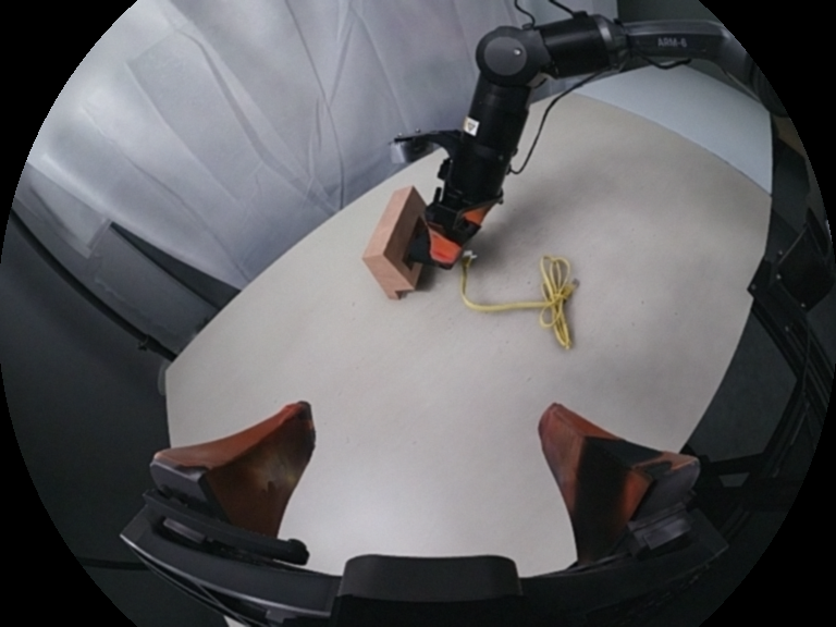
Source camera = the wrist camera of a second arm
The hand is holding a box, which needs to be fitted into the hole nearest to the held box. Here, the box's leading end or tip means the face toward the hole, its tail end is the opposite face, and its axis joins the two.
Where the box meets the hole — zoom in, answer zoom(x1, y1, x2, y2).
zoom(360, 190, 470, 300)
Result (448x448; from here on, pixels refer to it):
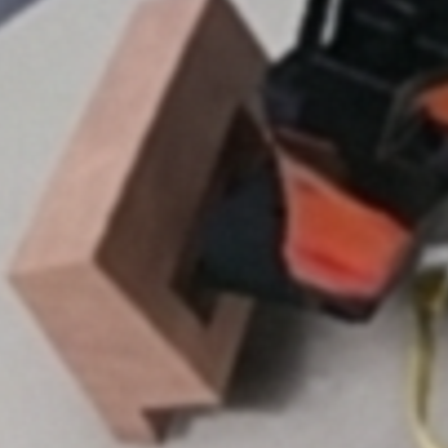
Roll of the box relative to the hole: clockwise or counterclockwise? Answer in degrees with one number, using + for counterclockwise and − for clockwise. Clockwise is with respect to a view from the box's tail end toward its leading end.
-22.0
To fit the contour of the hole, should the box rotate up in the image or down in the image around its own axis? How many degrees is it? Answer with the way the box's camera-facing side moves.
Down, 22.0°
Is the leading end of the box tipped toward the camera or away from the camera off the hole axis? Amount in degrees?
Toward, 5.9°
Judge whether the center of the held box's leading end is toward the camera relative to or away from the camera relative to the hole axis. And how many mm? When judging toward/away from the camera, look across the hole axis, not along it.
Unclear from this view: somewhere between 5 mm toward and 6 mm away. A closer look or another angle would help.
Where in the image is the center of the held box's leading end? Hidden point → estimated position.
(263, 195)
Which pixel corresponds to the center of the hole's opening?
(224, 209)
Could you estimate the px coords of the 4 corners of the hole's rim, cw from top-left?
(239, 99), (273, 145), (208, 331), (167, 285)
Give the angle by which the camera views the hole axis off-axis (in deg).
56.8°
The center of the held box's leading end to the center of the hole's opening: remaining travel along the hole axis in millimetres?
16 mm
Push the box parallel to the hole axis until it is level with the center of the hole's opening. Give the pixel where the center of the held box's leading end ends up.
(222, 203)
